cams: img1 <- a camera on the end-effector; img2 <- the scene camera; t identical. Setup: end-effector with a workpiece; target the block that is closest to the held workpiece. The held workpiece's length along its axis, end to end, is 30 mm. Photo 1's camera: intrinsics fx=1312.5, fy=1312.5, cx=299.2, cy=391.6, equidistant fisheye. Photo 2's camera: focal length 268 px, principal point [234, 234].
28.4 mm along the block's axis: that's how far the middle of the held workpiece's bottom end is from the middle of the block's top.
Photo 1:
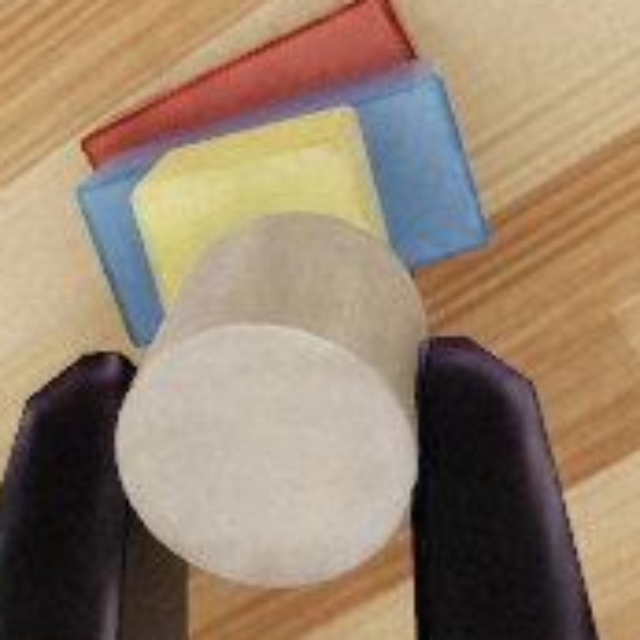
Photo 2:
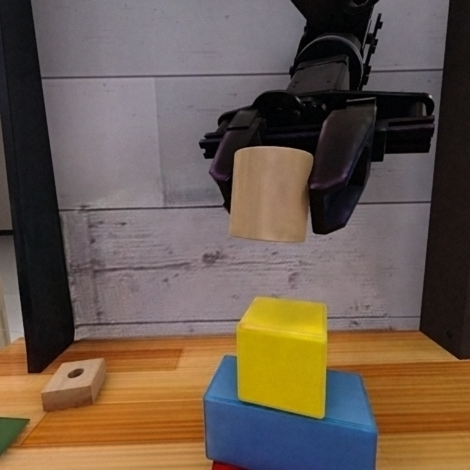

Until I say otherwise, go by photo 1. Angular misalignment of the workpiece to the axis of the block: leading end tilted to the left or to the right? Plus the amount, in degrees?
0 degrees
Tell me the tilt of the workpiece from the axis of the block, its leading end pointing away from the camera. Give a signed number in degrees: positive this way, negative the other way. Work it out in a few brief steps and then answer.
If it were straight, the workpiece would be seen about 19° from end-on
It's seen about 26° from end-on
Its back end leans 26 - 19 = 7° further from the camera, so its leading end points nearer to the camera
So: -7
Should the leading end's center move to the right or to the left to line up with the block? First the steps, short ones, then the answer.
Leading end at [300, 328], block at [263, 267]
Gap along the axis ≈ 28.4 mm
Pushed straight on, it lands at [316, 261]
Its miss has a component of 49.5 px to the right
Scale that way ≈ 7.55 px/mm
Offset = 49.5 / 7.55 = 6.6 mm
So: Left
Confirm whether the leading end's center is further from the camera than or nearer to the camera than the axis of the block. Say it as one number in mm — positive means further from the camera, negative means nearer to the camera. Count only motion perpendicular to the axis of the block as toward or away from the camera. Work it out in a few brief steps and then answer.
Photo 1: leading end at [300, 328], block at [263, 267]
Photo 2: leading end at [266, 237], block at [284, 312]
Let g be the gap along the axis, d the offset away from photo 1's camera, and s the offset to the right in photo 1
s ≈ 6.6 mm
In photo 1 it looks 5.0 mm out along the axis: 0.29 g + 0.96 d - 0.06 s = 5.0
In photo 2 it looks 26.5 mm out along the axis: 0.91 g + 0.33 d + 0.27 s = 26.5
Solving: g = 28.2 mm, d = -2.9 mm
So: -2.9
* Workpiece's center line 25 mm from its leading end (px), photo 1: [270, 438]
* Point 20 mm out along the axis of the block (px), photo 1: [246, 312]
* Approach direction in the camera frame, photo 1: [0.07, -0.36, 0.93]
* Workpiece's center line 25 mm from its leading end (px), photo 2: [272, 169]
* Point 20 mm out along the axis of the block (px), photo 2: [285, 261]
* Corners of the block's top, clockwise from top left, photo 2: [255, 294], [326, 302], [327, 338], [235, 325]
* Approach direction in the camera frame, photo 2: [0.02, 0.99, 0.16]
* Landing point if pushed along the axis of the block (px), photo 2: [266, 309]
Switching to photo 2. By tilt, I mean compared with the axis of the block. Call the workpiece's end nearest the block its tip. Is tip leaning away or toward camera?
toward
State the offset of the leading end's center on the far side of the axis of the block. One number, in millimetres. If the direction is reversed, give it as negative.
2.1
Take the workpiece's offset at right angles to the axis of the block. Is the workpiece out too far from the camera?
Yes
